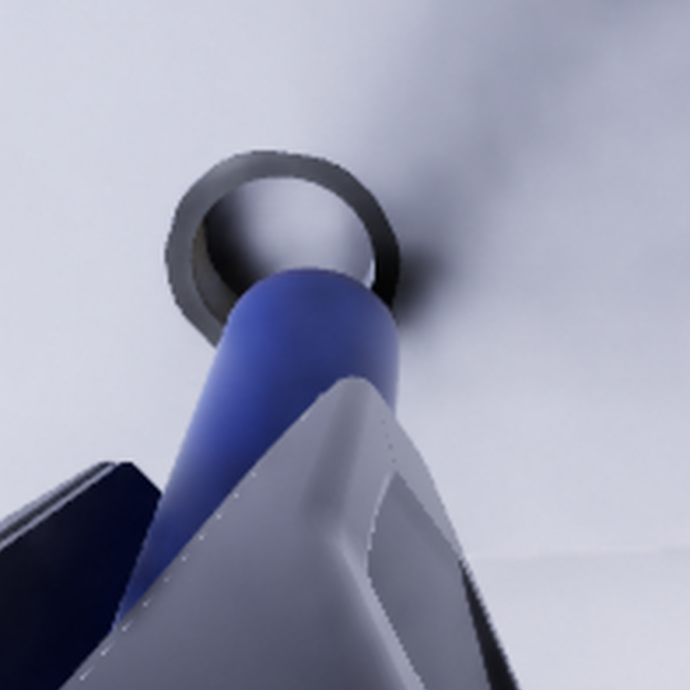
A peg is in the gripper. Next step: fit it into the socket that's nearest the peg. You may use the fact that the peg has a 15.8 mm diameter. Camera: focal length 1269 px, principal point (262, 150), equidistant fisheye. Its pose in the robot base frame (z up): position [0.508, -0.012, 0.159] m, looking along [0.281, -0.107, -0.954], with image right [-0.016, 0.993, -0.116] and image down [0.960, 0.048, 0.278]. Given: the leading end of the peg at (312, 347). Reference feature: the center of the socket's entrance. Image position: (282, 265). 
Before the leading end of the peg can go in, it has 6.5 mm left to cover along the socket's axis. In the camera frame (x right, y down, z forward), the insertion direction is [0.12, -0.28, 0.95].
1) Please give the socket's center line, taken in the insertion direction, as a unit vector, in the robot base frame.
[0.00, 0.00, -1.00]

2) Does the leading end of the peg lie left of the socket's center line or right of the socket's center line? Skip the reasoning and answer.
right

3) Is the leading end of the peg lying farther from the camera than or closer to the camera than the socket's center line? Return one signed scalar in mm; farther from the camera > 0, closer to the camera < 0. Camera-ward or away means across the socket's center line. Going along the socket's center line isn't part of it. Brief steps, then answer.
Leading end at (312, 347), socket at (282, 265)
Gap along the axis ≈ 6.5 mm
Pushed straight in, it lands at (317, 318)
Its miss has a component of 43.7 px farther from the camera
Scale that way ≈ 9.84 px/mm
Offset = 43.7 / 9.84 = 4.4 mm
Answer: +4.4

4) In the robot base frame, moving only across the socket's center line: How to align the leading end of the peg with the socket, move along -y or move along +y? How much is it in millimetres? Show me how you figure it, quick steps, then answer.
Move right ≈ -4.4 mm, along [0.18, 0.98, 0.00]
Move farther from the camera ≈ -4.4 mm, along [0.98, -0.18, 0.00]
y: -4.4 × 0.98 + -4.4 × -0.18 = -3.5 mm
Answer: 3.5 mm -y

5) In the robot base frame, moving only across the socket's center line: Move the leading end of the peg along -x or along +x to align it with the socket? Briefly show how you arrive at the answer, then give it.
Move right ≈ -4.4 mm, along [0.18, 0.98, 0.00]
Move farther from the camera ≈ -4.4 mm, along [0.98, -0.18, 0.00]
x: -4.4 × 0.18 + -4.4 × 0.98 = -5.1 mm
Answer: -x

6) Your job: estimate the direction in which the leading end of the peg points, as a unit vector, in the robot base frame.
[0.00, 0.01, -1.00]
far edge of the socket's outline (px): (263, 346)
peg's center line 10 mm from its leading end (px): (301, 399)
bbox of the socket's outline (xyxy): [190, 177, 374, 348]
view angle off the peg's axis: 26 degrees
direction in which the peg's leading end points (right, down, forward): [0.13, -0.28, 0.95]
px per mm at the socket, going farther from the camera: 10.0
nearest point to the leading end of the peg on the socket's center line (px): (274, 292)
